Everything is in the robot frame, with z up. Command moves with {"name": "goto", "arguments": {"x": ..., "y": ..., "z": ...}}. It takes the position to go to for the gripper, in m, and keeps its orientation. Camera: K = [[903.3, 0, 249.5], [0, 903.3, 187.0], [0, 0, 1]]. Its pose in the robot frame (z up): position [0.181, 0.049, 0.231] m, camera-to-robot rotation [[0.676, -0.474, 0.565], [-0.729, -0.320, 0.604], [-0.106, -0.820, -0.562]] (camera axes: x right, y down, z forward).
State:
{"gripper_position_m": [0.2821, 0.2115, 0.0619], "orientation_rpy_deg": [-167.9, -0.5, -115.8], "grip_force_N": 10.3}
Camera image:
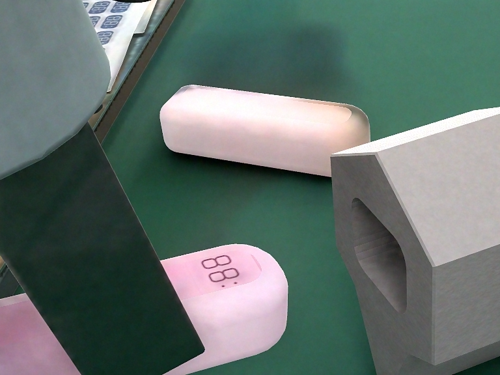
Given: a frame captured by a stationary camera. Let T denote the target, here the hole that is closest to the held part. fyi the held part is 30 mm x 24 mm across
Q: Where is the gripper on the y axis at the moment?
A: 0.2115

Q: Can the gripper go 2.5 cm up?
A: {"name": "goto", "arguments": {"x": 0.2821, "y": 0.2115, "z": 0.0869}}

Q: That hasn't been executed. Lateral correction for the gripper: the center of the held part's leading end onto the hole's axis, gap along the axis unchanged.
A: {"name": "goto", "arguments": {"x": 0.2765, "y": 0.2000, "z": 0.0737}}
